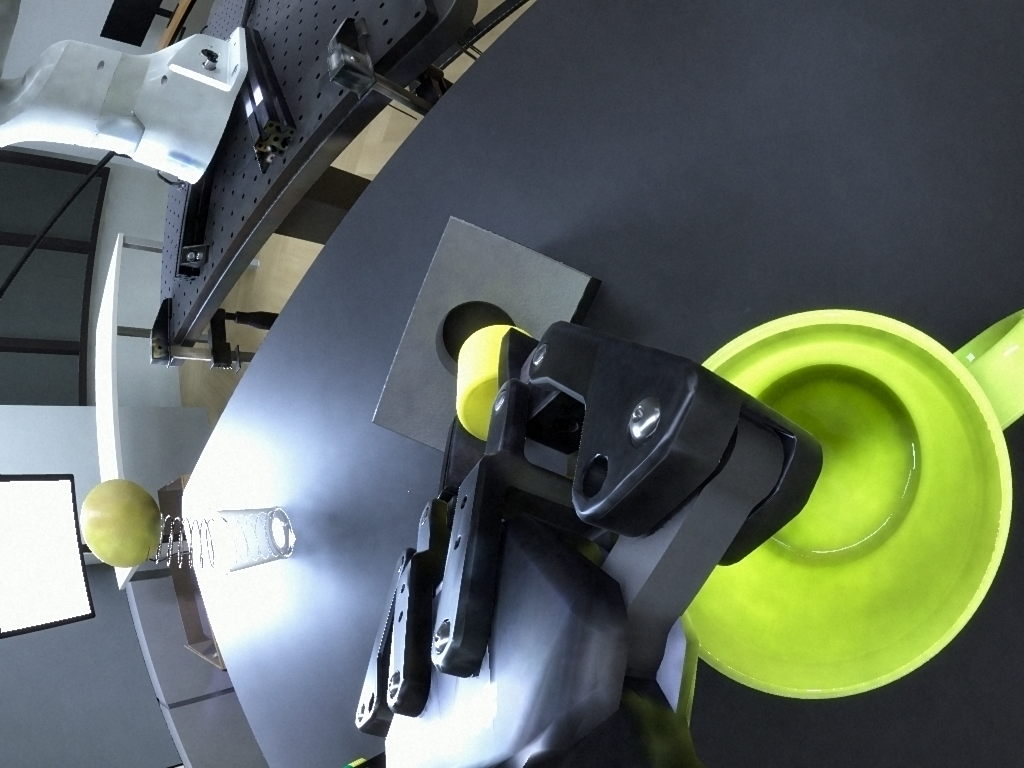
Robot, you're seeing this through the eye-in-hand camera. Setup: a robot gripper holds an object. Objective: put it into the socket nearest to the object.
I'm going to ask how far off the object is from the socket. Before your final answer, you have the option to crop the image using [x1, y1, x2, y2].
[370, 260, 610, 500]
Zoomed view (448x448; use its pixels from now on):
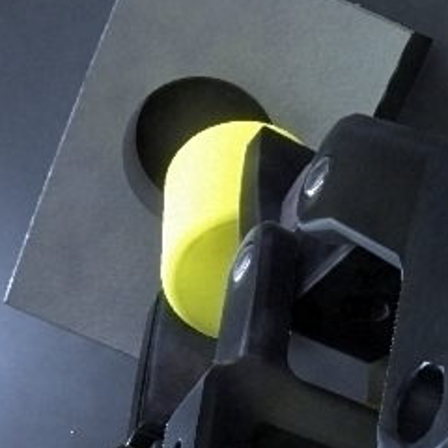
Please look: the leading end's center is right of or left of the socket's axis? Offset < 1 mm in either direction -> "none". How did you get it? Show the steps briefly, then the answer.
Leading end at (243, 189), socket at (199, 154)
Gap along the axis ≈ 8.0 mm
Pushed straight in, it lands at (244, 180)
Its miss has a component of 44.6 px right
Scale that way ≈ 4.86 px/mm
Offset = 44.6 / 4.86 = 9.2 mm
Answer: right
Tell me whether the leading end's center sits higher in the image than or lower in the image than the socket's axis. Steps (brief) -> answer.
Leading end at (243, 189), socket at (199, 154)
Gap along the axis ≈ 8.0 mm
Pushed straight in, it lands at (244, 180)
Its miss has a component of 25.3 px down in the image
Scale that way ≈ 4.75 px/mm
Offset = 25.3 / 4.75 = 5.3 mm
Answer: lower
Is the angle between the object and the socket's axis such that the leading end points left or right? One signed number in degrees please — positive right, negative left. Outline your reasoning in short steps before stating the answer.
Leading end at (243, 189)
10 mm back along its center line: (245, 218)
If it were straight, that would be at (241, 202)
The difference has a component of 4.1 px right
At about 5.34 px/mm, that's 4.1 / 5.34 = 0.8 mm
Its back end leans asin(0.8 / 10) = 5° that way, so its leading end points left
Answer: -5
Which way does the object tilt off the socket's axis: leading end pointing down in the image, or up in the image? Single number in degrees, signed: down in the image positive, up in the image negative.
-18
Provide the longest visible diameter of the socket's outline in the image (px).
157
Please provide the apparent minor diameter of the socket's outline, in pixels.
153
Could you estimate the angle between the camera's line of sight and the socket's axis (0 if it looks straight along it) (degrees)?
13
